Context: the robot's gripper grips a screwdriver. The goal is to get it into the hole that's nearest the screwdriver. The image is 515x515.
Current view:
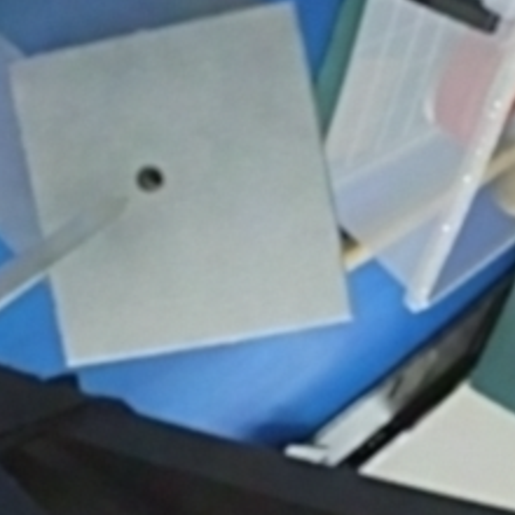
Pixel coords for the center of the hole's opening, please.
(149, 178)
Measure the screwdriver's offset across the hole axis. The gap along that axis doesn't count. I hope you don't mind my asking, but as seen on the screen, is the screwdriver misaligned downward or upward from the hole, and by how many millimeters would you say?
Downward, 2 mm
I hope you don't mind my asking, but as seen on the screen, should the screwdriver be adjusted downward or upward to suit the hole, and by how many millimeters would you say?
Upward, 2 mm
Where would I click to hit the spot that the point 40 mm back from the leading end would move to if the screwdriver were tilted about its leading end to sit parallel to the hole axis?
(84, 226)
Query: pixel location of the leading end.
(126, 198)
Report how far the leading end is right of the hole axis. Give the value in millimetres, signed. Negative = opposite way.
-2
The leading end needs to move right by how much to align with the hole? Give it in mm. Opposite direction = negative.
2
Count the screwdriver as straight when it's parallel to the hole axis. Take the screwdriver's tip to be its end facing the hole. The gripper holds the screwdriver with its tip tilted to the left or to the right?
The tip is tilted to the right.
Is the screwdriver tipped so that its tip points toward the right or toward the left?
Its tip points toward the right.
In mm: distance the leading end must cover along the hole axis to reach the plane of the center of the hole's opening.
Can't tell exactly from nearly end-on: about 11 to 32 mm. A look from the side would settle it.
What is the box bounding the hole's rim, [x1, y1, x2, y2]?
[135, 164, 163, 192]
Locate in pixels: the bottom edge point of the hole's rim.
(149, 192)
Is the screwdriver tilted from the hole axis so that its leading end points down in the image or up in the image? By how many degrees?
Up, 11°
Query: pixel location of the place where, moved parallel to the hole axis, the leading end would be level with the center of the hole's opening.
(141, 189)
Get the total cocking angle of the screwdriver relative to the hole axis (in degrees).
18°
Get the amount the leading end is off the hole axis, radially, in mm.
3 mm
